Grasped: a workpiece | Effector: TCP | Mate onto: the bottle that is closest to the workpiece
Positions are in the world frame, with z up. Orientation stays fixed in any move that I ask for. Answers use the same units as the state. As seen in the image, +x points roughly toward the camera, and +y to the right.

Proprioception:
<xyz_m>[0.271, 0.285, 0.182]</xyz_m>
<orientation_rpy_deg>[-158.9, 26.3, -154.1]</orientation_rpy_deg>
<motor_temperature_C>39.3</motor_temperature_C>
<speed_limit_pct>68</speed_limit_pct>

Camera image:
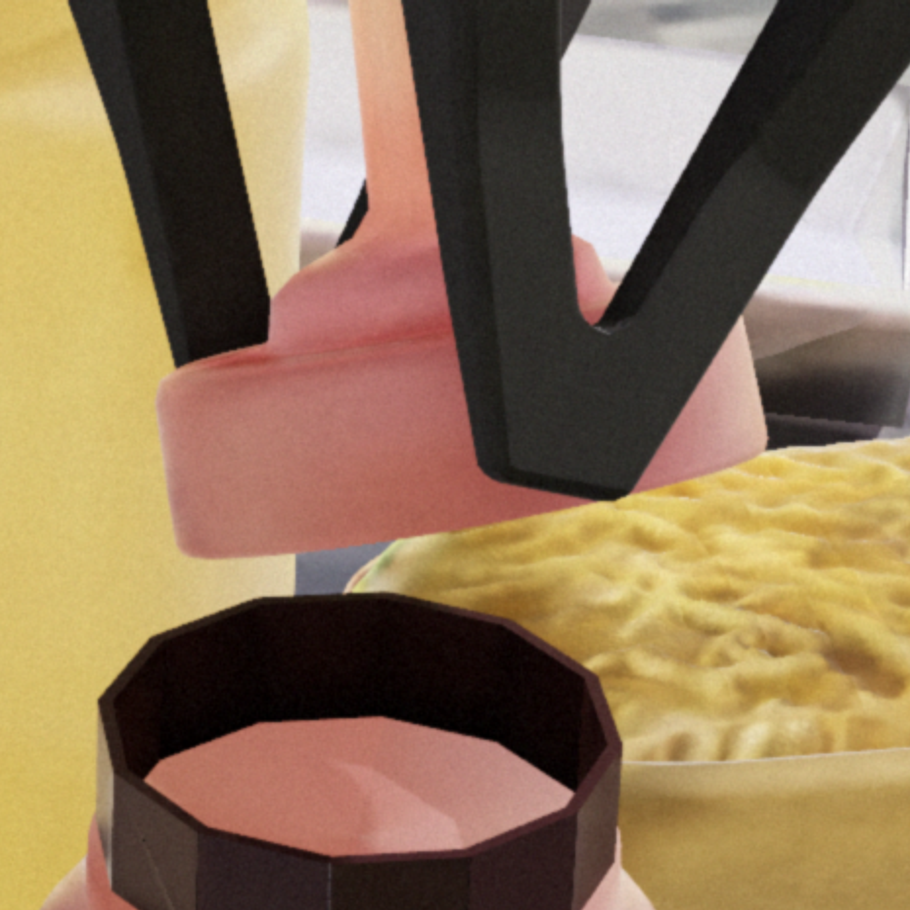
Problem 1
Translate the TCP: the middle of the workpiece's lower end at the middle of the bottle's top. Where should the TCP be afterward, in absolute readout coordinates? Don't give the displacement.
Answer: [0.275, 0.275, 0.161]
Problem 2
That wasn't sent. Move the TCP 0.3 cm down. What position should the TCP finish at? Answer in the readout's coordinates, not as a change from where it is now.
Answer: [0.271, 0.285, 0.179]
